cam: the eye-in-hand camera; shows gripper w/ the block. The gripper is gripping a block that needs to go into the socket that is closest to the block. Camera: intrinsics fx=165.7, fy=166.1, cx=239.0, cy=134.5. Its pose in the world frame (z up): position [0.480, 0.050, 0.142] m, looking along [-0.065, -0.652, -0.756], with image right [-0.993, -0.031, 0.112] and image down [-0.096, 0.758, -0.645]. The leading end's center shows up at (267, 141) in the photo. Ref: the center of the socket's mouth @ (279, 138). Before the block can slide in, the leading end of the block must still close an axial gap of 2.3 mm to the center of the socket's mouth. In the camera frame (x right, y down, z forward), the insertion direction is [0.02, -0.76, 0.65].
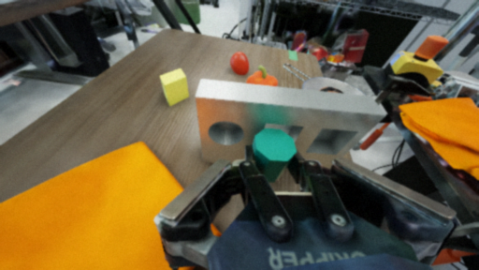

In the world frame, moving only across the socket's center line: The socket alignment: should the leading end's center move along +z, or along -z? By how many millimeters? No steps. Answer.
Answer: 4 mm +z
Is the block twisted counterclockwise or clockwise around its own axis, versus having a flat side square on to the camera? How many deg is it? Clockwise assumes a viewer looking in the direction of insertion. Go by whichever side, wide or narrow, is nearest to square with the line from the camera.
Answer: 19 degrees clockwise
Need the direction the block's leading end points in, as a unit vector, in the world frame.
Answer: [0.03, -1.00, -0.01]
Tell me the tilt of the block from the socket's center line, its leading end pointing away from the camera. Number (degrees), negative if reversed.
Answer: 0
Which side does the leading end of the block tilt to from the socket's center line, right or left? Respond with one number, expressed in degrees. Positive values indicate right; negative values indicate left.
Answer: -1
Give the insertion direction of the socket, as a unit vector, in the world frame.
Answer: [0.01, -1.00, 0.00]
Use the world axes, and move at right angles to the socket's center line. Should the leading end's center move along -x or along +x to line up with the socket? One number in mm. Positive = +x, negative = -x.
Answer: -11
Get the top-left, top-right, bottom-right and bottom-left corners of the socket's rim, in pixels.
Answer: (265, 123), (303, 126), (289, 151), (257, 148)
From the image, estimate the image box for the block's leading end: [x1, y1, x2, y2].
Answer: [255, 127, 281, 153]
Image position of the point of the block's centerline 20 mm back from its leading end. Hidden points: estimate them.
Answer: (269, 157)
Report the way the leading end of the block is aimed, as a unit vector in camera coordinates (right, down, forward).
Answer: [0.00, -0.75, 0.66]
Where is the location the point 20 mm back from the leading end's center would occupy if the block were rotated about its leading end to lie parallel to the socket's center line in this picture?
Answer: (269, 157)
